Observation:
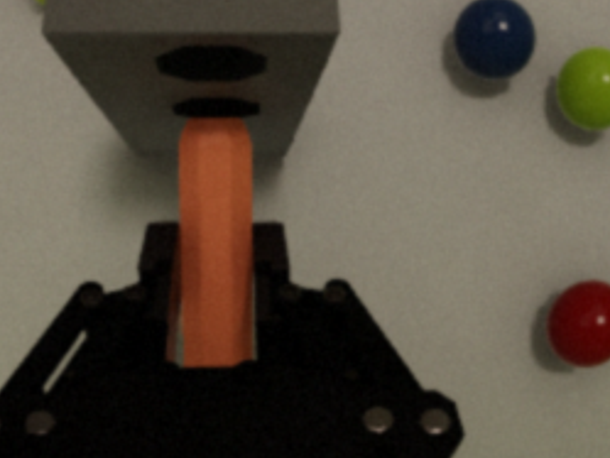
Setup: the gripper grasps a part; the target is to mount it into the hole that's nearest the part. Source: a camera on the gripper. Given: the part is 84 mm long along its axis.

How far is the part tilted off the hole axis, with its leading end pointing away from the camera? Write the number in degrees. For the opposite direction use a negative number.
-14
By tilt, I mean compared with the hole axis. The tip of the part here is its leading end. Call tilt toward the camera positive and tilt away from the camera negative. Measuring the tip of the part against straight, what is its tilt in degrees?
+14°
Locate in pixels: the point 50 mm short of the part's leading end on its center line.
(217,302)
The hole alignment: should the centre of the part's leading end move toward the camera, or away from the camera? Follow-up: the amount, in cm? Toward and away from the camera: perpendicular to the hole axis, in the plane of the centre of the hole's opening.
Unclear from this view: somewhere between 0.20 cm toward and 0.90 cm away. A closer look or another angle would help.
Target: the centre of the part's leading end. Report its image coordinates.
(214,118)
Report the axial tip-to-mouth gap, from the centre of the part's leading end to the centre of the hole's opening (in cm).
0.29 cm
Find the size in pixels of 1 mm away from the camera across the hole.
1.0
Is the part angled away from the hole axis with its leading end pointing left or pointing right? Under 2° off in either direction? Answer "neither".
neither
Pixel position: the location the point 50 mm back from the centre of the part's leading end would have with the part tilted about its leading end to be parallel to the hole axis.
(213,310)
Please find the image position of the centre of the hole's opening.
(216,109)
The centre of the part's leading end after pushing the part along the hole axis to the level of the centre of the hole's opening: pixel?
(215,107)
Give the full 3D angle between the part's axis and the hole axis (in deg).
14°
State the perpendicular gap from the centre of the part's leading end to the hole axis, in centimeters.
0.20 cm
